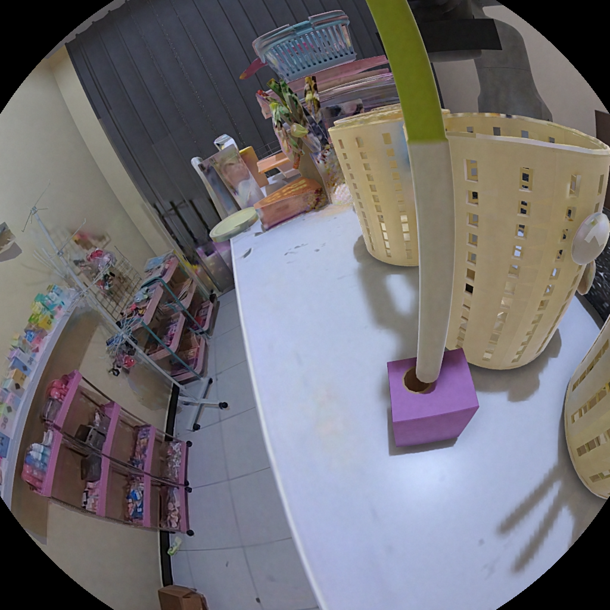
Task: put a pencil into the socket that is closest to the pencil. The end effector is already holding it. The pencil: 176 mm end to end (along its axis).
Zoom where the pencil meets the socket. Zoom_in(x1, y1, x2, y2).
zoom_in(370, 280, 510, 420)
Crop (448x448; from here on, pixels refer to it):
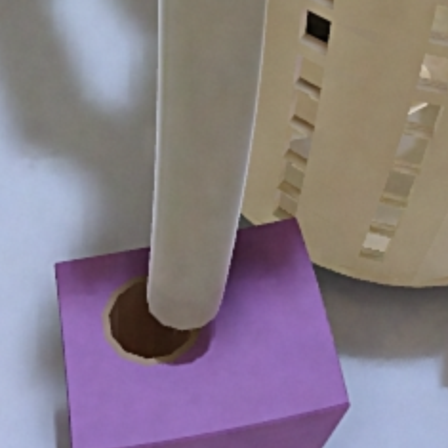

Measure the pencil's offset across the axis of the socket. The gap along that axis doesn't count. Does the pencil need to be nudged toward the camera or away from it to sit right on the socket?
Away from it

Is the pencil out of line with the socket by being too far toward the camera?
Yes

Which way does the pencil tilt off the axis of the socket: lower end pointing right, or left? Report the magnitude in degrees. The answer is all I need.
Left, 3°

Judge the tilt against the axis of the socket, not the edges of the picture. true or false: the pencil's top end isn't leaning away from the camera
false

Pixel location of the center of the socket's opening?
(152, 318)

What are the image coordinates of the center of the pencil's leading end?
(182, 307)

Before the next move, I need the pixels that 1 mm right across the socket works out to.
9.5

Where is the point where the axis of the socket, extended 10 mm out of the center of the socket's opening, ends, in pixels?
(153, 269)

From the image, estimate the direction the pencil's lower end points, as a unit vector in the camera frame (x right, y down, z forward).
[0.26, 0.79, 0.55]

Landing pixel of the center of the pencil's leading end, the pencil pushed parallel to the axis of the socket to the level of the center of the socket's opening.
(180, 328)
